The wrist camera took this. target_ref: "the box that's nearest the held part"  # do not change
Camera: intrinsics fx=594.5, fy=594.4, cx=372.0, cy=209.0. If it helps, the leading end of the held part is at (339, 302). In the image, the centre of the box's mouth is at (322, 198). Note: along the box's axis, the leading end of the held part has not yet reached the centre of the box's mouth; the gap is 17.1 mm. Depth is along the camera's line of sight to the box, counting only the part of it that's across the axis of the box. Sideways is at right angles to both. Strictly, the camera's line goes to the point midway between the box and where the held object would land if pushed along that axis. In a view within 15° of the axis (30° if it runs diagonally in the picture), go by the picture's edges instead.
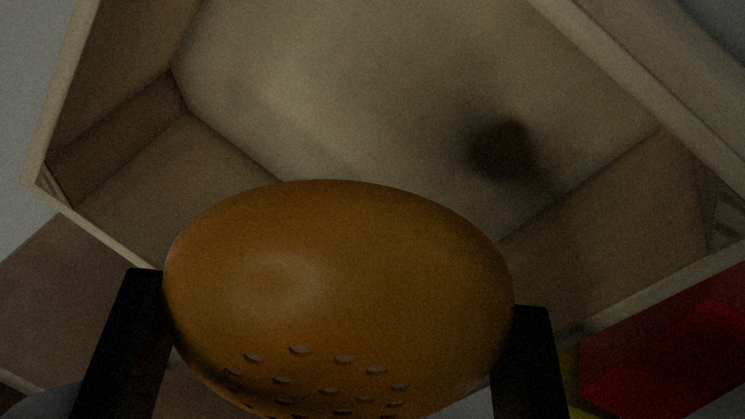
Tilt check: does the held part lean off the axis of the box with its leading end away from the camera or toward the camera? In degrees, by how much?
1 degree toward

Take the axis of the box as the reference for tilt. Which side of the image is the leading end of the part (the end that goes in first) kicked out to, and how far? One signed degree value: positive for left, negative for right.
17°

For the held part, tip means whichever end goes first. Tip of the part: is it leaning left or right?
Left.

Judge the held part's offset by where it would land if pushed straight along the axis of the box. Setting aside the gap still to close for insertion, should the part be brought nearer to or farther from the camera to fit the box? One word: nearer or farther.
nearer
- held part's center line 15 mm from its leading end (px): (333, 365)
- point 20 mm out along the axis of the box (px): (286, 257)
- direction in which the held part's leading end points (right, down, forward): [0.04, -0.71, 0.70]
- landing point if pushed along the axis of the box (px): (363, 250)
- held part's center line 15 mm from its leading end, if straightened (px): (313, 357)
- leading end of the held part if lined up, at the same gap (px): (292, 248)
